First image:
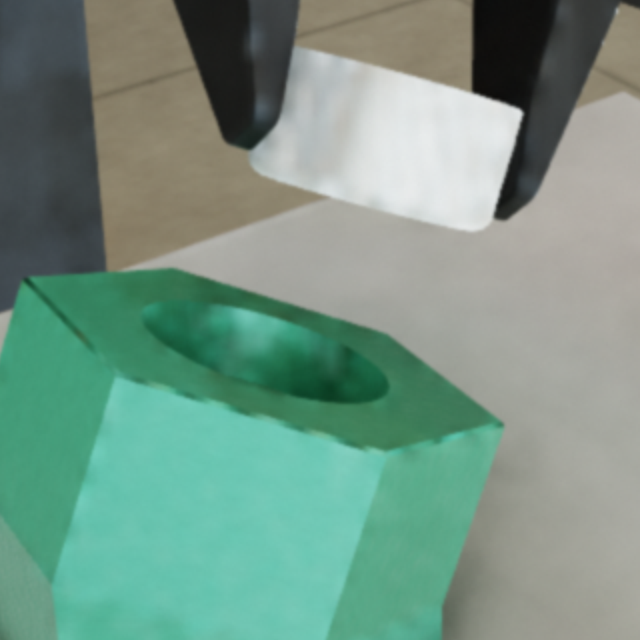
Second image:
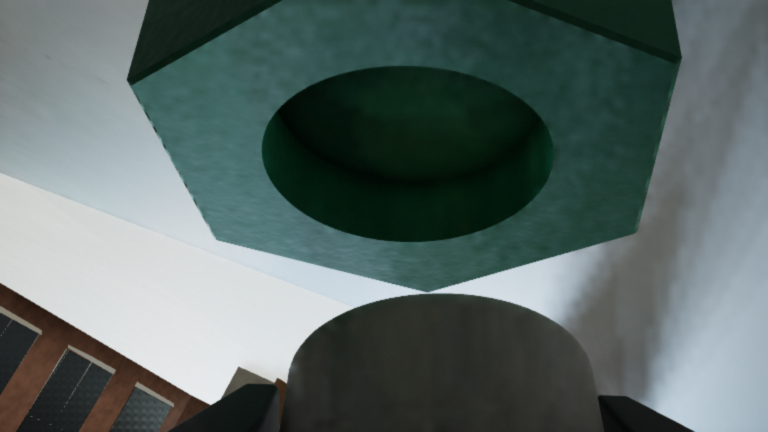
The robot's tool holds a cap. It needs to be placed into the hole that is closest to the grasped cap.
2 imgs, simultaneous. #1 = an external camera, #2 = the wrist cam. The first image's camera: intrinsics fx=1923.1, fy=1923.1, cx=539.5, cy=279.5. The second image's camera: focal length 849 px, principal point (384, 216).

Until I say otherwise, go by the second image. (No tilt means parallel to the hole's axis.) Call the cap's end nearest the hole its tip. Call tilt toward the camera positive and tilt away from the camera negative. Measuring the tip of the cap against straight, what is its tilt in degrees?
-9°

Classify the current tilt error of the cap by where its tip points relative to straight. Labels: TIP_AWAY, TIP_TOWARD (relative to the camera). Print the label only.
TIP_AWAY

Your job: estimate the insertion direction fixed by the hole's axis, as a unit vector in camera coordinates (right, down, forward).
[0.05, -0.84, 0.53]

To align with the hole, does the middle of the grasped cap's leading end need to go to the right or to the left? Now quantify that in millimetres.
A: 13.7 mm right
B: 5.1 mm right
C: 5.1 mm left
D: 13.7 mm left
C

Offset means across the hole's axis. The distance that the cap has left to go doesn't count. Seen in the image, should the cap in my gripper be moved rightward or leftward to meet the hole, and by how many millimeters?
Leftward, 5.1 mm

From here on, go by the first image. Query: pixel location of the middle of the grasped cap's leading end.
(368, 203)

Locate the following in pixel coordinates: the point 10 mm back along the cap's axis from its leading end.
(385, 138)

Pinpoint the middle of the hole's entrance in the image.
(269, 350)

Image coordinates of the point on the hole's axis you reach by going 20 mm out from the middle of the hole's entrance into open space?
(307, 229)

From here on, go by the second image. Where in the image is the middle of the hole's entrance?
(407, 167)

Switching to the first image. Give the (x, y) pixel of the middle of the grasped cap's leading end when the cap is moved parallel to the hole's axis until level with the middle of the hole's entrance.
(313, 370)

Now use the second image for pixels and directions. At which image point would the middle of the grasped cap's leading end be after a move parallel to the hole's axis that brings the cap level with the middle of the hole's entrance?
(443, 193)

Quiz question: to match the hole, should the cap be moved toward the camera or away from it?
Toward it

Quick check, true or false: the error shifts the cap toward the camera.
False

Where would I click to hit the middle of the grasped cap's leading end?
(439, 372)

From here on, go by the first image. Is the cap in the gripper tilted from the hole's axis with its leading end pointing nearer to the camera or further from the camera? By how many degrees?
nearer, 8 degrees

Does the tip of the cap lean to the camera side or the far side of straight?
It leans to the camera side, by 8°.
